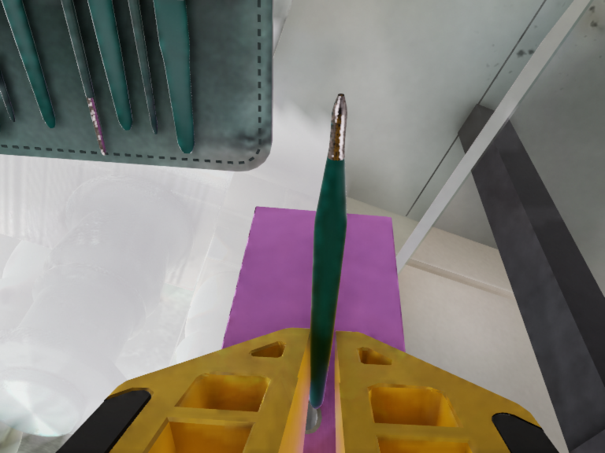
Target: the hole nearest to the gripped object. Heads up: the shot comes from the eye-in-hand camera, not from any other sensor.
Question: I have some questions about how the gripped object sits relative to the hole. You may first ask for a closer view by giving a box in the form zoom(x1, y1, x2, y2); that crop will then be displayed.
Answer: zoom(200, 263, 390, 453)
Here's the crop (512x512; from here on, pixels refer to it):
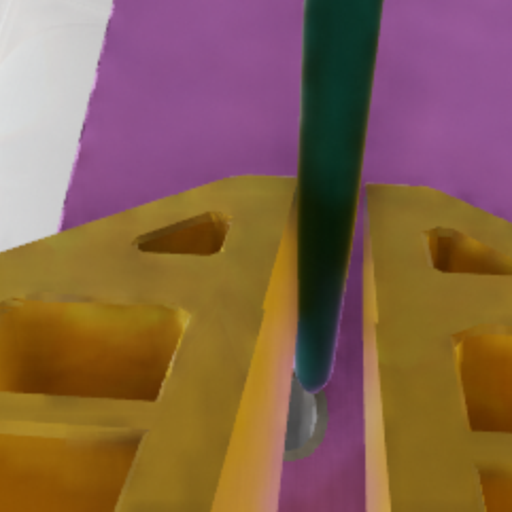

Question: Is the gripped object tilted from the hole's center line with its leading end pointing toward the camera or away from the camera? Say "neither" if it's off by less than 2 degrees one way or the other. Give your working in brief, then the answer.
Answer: If it were straight, the gripped object would be seen about 31° from end-on
It's seen about 30° from end-on
Its rear end leans 31 - 30 = 1° toward the camera, so its leading end points away from the camera
Answer: neither

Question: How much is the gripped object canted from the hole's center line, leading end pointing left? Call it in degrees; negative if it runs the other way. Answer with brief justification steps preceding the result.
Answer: Leading end at (312, 385)
30 mm back along its center line: (331, 152)
If it were straight, that would be at (338, 144)
The difference has a component of 6.4 px left
At about 14.87 px/mm, that's 6.4 / 14.87 = 0.4 mm
Its rear end leans asin(0.4 / 30) = 1° that way, so its leading end points right
Answer: -1

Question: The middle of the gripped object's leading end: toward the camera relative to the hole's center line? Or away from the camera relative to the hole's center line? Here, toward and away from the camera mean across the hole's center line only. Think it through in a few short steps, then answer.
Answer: Leading end at (312, 385), hole at (265, 410)
Gap along the axis ≈ 8.1 mm
Pushed straight in, it lands at (306, 437)
Its miss has a component of 22.8 px toward the camera
Scale that way ≈ 10.76 px/mm
Offset = 22.8 / 10.76 = 2.1 mm
Answer: Toward
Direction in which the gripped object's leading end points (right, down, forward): [-0.03, 0.76, 0.65]
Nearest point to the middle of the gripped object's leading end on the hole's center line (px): (269, 358)
